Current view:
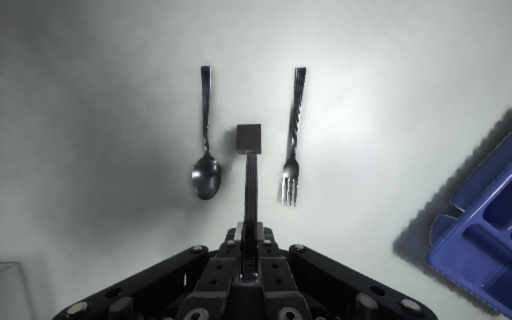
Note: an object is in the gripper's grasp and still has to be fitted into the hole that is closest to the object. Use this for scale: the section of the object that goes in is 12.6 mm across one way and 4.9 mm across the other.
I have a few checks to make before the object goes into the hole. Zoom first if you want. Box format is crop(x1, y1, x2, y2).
crop(220, 120, 320, 220)
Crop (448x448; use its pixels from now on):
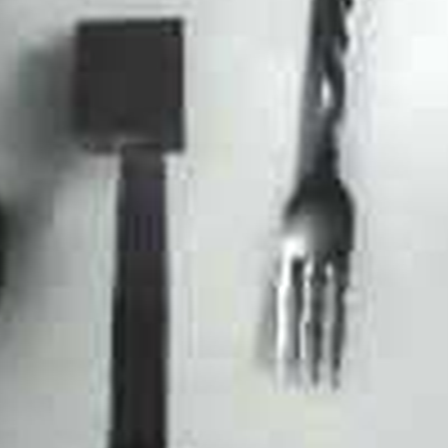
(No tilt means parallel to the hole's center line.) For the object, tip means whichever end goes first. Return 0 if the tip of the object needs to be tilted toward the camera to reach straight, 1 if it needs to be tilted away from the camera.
0
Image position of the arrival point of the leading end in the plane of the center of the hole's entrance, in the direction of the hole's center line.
[142, 141]
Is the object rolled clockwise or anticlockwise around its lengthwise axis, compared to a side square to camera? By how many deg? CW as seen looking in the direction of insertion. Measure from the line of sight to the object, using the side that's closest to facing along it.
Can't tell exactly from this view: somewhere between 27° clockwise and 18° anticlockwise. A closer look or another angle would help.
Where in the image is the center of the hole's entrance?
[141, 141]
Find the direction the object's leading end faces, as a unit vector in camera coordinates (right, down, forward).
[0.00, -0.76, 0.64]
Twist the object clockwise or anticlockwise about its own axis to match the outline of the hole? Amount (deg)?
Can't tell exactly from this view: somewhere between 30° clockwise and 15° anticlockwise. I'd look again from closer, or from another side.
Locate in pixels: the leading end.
[142, 148]
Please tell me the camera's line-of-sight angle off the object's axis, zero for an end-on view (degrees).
48°
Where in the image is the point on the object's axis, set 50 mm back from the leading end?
[139, 312]
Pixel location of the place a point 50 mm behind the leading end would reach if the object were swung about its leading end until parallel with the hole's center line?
[141, 337]
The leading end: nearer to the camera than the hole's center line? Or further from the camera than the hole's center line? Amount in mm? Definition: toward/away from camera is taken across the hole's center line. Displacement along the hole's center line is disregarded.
Hard to tell from this view: probably between 11.0 mm nearer and 3.0 mm further. I'd look again from closer, or from another side.
